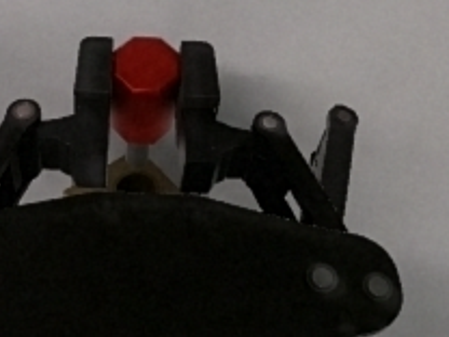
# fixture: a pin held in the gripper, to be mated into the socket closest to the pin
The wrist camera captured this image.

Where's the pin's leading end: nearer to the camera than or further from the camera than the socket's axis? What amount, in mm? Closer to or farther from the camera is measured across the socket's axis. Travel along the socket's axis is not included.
Further, 4.7 mm

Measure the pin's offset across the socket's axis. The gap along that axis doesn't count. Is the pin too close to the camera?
No.

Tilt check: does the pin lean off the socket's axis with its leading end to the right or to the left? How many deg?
Left, 4°

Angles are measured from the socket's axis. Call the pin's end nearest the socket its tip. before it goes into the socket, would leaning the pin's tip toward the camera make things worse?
no

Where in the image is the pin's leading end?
(136, 159)

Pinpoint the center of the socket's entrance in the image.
(135, 188)

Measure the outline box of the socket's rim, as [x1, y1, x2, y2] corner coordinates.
[116, 173, 155, 204]

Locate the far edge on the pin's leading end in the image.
(136, 148)

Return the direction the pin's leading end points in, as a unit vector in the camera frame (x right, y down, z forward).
[0.00, 0.49, 0.87]

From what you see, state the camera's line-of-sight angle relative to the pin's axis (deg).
23°

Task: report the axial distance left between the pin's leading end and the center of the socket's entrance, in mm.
8.8 mm

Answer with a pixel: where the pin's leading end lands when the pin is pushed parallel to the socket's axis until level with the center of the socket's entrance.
(137, 176)

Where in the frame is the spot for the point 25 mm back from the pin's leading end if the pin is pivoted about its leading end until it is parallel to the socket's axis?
(133, 102)
